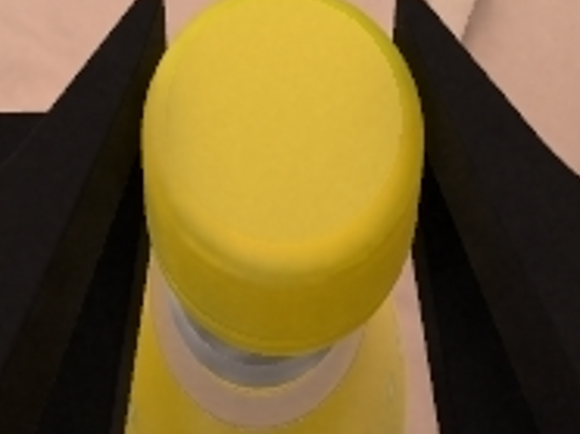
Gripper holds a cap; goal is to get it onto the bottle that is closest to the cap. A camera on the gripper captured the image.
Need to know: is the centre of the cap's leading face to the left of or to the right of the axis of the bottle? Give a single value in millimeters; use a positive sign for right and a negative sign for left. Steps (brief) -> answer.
Leading end at [281, 183], bottle at [260, 239]
Gap along the axis ≈ 21.4 mm
Pushed straight on, it lands at [279, 239]
Its miss has a component of 18.9 px right
Scale that way ≈ 7.43 px/mm
Offset = 18.9 / 7.43 = 2.5 mm
=> 2.5
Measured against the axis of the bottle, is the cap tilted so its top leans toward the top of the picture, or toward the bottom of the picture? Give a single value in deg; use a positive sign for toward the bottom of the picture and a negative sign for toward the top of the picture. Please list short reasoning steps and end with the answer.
Leading end at [281, 183]
10 mm back along its center line: [282, 141]
If it were straight, that would be at [282, 152]
The difference has a component of 11.3 px toward the top of the picture
At about 10.36 px/mm, that's 11.3 / 10.36 = 1.1 mm
Its top leans asin(1.1 / 10) = 6° that way, so its leading end points toward the bottom of the picture
=> -6
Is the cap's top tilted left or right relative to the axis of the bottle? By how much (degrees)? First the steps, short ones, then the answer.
Leading end at [281, 183]
10 mm back along its center line: [282, 141]
If it were straight, that would be at [282, 152]
The difference has a component of 0.1 px right
At about 9.09 px/mm, that's 0.1 / 9.09 = 0.0 mm
Its top leans asin(0.0 / 10) = 0° that way
=> 0 deg
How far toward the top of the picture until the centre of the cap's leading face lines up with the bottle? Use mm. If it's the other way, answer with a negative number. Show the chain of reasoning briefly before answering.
Leading end at [281, 183], bottle at [260, 239]
Gap along the axis ≈ 21.4 mm
Pushed straight on, it lands at [279, 239]
Its miss has a component of 0.1 px toward the top of the picture
Scale that way ≈ 9.17 px/mm
Offset = 0.1 / 9.17 = 0.0 mm
=> 0.0
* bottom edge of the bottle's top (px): [258, 368]
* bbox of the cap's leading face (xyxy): [147, 53, 414, 358]
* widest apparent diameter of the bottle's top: 233 px
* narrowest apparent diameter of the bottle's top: 187 px
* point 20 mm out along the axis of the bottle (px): [259, 188]
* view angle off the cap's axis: 23 deg
